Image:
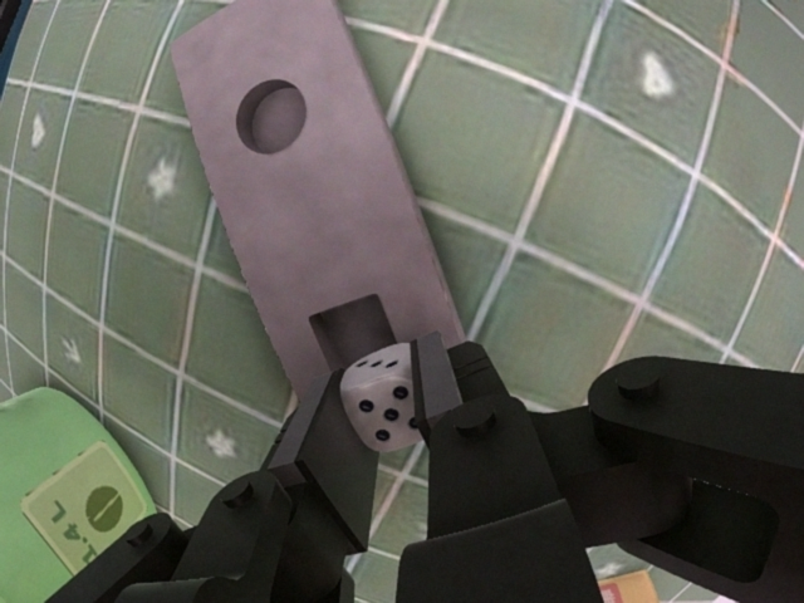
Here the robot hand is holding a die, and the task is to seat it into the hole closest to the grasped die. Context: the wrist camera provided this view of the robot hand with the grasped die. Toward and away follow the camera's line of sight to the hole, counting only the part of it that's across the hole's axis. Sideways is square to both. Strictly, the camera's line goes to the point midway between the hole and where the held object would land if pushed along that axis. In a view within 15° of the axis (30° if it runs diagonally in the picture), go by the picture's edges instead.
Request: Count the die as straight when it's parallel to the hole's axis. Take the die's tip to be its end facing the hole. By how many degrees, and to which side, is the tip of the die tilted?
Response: 5° to the left
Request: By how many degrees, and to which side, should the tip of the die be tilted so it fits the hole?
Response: 5° to the right
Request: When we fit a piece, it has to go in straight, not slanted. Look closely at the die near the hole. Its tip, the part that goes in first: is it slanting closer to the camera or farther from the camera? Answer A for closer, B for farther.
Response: B
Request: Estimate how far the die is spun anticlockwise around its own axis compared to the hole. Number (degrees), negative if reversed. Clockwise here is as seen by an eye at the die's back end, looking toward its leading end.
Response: 4
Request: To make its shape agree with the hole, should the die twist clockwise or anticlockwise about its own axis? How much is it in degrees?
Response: 4 degrees clockwise
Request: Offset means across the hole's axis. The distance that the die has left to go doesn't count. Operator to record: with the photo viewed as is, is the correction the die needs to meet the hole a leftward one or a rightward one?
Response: Leftward
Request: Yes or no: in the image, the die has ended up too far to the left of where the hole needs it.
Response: No
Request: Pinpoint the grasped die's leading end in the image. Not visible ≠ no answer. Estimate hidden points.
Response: (393,380)
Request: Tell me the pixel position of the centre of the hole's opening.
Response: (355,340)
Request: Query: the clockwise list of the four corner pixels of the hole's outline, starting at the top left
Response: (307,316), (377,292), (405,363), (336,383)
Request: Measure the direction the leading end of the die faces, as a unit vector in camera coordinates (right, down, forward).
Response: [0.01, -0.23, 0.97]
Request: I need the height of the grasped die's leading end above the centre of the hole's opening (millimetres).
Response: 18.6
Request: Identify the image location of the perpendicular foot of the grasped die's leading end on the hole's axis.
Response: (339,366)
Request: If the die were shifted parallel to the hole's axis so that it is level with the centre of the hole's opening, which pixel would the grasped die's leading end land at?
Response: (402,351)
